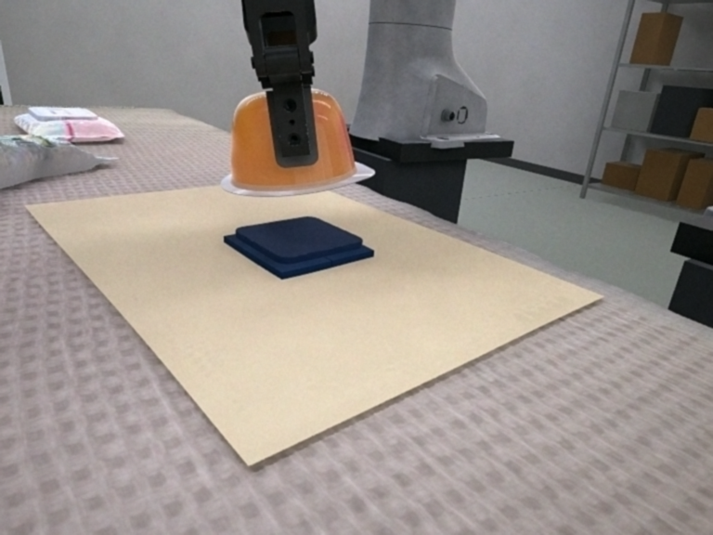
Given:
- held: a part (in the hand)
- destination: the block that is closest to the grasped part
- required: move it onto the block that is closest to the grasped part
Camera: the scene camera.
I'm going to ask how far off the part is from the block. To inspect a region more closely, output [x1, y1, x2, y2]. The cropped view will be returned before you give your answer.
[180, 50, 450, 320]
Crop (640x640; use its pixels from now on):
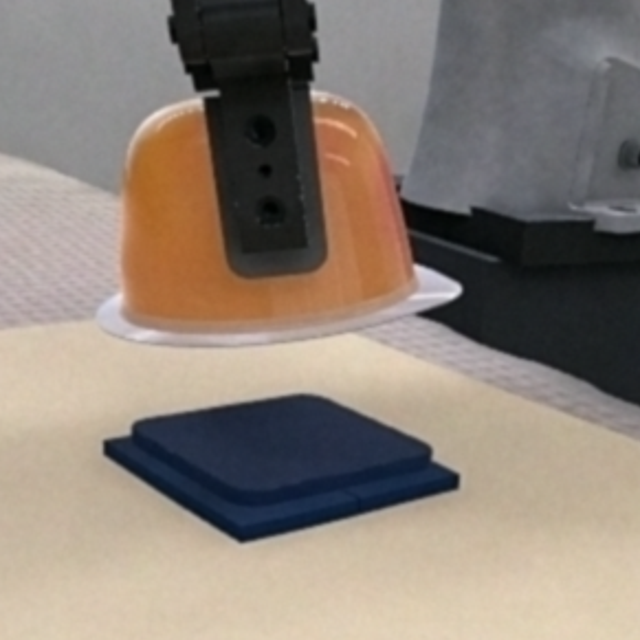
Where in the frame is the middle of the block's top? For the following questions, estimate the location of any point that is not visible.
(282, 435)
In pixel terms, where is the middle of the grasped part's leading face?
(281, 298)
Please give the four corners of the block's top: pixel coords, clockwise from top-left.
(118, 421), (311, 390), (446, 449), (243, 494)
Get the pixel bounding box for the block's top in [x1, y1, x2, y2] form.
[118, 390, 446, 494]
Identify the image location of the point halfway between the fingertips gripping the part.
(282, 240)
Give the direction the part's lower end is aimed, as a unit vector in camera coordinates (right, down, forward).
[0.07, 0.91, 0.41]
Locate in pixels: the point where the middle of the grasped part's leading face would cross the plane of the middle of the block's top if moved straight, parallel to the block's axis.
(277, 422)
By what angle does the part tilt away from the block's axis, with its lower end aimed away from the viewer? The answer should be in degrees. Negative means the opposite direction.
+0.8
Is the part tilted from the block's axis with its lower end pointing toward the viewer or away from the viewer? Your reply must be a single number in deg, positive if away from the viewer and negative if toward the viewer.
+0.8
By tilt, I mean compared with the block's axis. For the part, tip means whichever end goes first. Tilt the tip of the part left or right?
Left
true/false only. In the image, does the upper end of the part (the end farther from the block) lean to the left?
true
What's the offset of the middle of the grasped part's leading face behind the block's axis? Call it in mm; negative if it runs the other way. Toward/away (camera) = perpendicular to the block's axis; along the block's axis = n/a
+10.6
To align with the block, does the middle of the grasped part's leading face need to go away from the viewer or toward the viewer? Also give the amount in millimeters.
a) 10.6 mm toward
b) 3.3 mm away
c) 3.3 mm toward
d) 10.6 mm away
a
